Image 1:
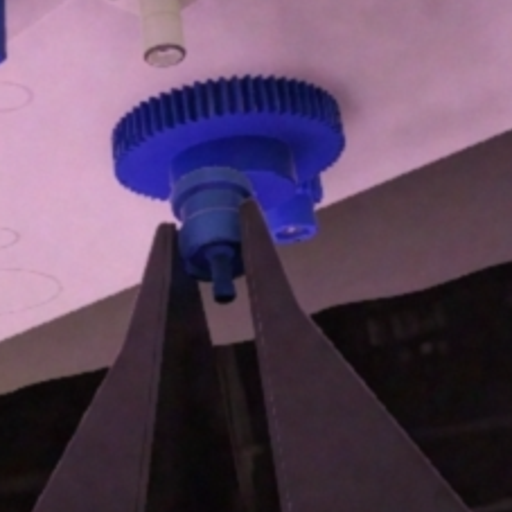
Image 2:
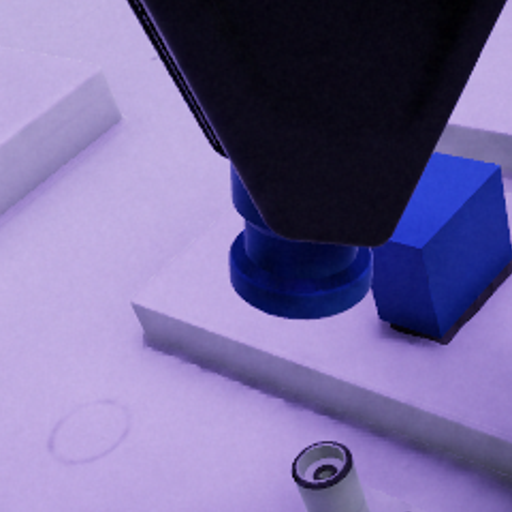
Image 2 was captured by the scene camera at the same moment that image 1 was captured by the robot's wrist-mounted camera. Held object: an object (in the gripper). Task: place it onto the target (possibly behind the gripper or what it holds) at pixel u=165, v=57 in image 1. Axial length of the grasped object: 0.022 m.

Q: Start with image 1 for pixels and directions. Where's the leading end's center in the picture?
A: (210, 190)
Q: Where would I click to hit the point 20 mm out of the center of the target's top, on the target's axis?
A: (176, 149)
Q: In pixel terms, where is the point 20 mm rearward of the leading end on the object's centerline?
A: (223, 286)
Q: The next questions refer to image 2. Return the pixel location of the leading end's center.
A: (301, 280)
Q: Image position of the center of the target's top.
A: (321, 462)
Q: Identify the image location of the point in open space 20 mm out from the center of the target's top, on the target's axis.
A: (277, 346)
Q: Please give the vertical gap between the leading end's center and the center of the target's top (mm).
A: 31.2 mm
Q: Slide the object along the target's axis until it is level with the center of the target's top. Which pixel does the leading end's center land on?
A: (366, 480)
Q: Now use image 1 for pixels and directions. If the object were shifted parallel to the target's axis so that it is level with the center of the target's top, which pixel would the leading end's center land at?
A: (191, 40)
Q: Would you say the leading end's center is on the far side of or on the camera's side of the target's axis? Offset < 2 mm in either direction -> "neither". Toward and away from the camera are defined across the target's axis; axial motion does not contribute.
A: camera's side
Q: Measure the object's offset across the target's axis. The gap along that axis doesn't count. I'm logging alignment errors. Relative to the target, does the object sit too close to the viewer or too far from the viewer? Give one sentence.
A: It sits too close to the viewer.
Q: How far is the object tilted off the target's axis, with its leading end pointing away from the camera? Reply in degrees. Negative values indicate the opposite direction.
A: 16
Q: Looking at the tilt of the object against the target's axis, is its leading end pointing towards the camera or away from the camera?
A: away
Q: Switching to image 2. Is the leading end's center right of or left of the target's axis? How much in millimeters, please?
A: right, 4.8 mm
